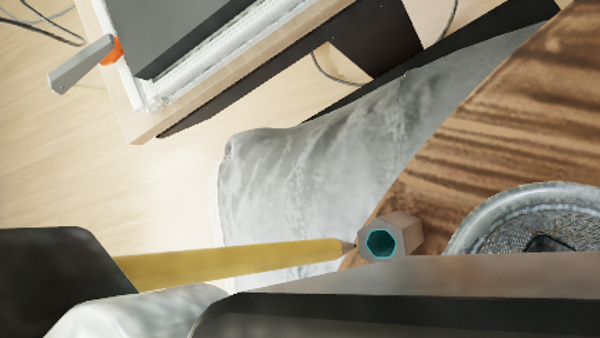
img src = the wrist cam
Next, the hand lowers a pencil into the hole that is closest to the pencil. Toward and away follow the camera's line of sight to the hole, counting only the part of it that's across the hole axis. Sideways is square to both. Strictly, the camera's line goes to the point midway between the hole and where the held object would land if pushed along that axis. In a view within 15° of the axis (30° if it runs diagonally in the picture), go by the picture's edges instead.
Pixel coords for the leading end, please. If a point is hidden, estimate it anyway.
[355, 245]
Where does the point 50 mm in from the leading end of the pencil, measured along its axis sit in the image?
[274, 256]
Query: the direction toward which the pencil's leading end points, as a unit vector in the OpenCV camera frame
[0.64, 0.15, 0.76]
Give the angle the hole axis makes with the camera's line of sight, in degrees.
14 degrees
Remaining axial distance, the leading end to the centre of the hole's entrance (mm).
Hard to tell when looking along the axis: about 0 to 7 mm. A look from the side would help.
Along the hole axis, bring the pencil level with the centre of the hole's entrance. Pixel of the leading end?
[356, 245]
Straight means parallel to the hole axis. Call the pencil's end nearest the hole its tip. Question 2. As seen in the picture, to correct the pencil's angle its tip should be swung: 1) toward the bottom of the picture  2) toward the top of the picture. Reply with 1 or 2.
2
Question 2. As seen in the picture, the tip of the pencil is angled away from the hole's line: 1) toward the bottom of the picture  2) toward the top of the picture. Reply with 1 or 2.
1
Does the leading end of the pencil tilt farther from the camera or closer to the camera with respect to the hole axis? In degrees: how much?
Closer, 7 degrees
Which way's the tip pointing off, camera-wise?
Toward the camera.
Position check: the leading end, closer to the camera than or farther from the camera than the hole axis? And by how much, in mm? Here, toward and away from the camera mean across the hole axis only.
Farther, 8 mm
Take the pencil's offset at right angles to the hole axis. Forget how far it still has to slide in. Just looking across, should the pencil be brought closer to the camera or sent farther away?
closer
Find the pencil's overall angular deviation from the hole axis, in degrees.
10 degrees
